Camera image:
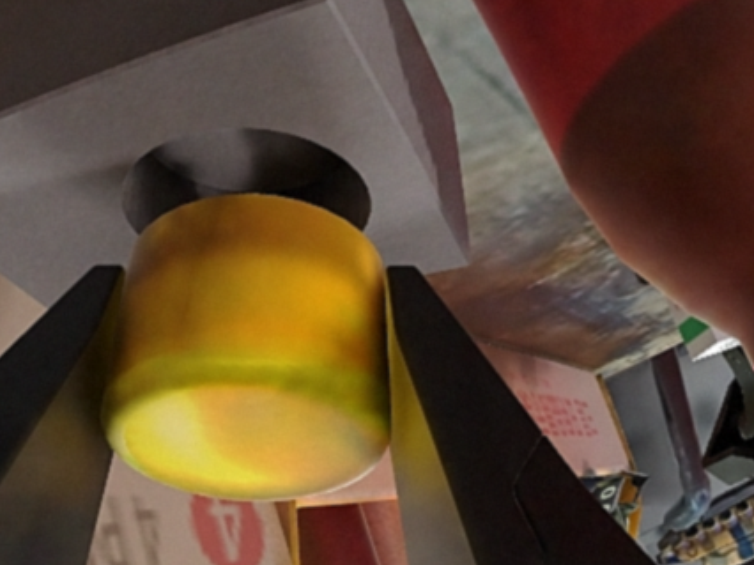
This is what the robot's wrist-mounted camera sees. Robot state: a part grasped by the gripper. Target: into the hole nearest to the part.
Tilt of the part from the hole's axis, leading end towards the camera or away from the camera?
away

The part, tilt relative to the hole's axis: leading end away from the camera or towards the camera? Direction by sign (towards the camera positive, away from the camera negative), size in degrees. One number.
-8

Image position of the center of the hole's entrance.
(245, 209)

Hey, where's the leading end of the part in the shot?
(256, 271)

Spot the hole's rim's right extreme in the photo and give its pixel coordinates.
(370, 215)

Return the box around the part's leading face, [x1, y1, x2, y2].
[134, 184, 380, 341]

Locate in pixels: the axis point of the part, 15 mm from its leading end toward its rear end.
(249, 367)

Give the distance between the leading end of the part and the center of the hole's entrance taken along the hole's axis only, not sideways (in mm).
10.2

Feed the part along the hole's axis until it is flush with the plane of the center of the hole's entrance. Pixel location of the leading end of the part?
(259, 209)
